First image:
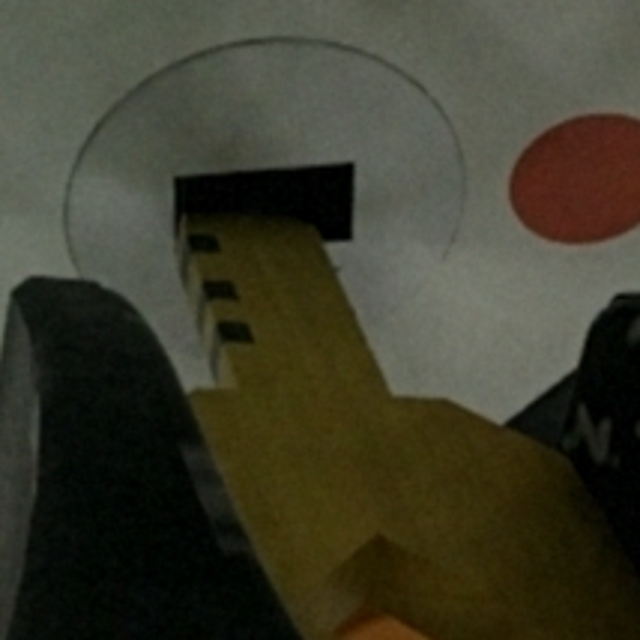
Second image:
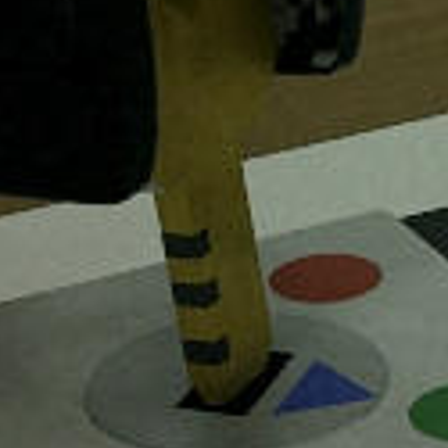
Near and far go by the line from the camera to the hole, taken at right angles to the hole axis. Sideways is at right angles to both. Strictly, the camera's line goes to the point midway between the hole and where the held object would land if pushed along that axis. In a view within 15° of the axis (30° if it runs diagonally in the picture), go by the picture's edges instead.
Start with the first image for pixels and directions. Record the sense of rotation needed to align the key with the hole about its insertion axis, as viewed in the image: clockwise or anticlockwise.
anticlockwise
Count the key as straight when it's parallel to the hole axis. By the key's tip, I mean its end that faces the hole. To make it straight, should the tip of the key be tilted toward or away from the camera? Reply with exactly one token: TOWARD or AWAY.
TOWARD
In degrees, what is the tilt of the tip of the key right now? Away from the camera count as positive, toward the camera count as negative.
+5°
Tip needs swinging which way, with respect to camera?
Toward the camera.
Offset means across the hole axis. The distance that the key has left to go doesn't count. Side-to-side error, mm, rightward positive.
-2.2 mm
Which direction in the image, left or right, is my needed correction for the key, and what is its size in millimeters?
Right, 2.2 mm
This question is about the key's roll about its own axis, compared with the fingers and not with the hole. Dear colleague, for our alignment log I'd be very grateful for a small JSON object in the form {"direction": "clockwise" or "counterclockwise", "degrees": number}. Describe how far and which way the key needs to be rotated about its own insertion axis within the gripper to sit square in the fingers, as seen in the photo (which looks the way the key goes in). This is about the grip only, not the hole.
{"direction": "clockwise", "degrees": 3}
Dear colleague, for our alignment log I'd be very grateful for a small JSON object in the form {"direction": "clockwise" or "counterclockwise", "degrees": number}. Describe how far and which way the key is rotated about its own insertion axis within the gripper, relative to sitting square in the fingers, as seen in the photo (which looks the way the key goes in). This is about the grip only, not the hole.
{"direction": "counterclockwise", "degrees": 3}
